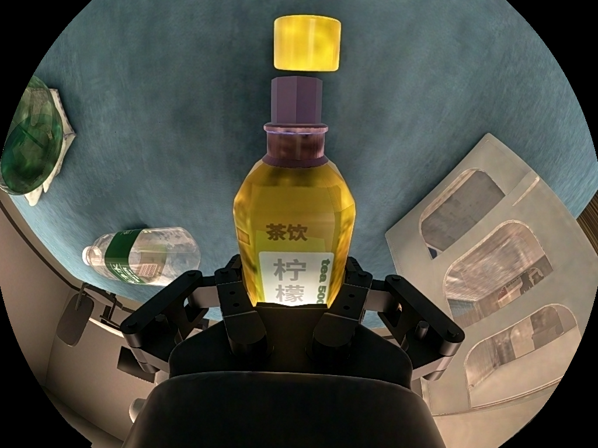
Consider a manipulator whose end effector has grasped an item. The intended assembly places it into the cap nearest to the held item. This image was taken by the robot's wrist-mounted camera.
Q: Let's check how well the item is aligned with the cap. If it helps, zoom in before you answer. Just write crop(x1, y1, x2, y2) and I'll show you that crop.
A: crop(170, 10, 360, 200)
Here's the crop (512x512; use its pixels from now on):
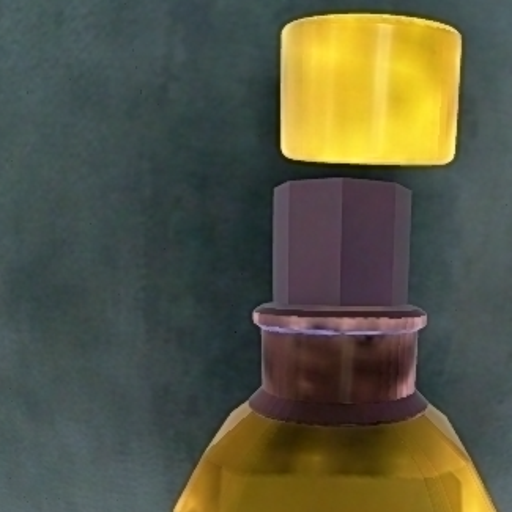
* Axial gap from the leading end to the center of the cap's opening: 5.8 mm
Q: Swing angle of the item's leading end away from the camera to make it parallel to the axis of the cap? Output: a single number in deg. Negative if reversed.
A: -15
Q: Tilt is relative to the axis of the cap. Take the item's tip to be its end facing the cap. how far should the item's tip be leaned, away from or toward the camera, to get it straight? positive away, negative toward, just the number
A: -15°
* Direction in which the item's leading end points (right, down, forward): [0.02, -0.85, -0.53]
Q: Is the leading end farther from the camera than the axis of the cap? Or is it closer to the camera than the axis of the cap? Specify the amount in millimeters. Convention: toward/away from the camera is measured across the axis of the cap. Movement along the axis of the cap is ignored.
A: Hard to tell from this view: somewhere between 6.0 mm closer and 8.0 mm farther. I'd look again from closer, or from another side.
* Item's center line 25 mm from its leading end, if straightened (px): [340, 310]
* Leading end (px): [342, 186]
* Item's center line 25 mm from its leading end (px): [339, 317]
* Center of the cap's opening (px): [367, 157]
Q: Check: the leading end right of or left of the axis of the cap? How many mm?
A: 4.2 mm left
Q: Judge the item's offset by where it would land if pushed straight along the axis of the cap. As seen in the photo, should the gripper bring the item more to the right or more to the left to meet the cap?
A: It should bring it more to the right.
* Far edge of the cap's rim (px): [366, 151]
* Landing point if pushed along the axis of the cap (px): [343, 156]
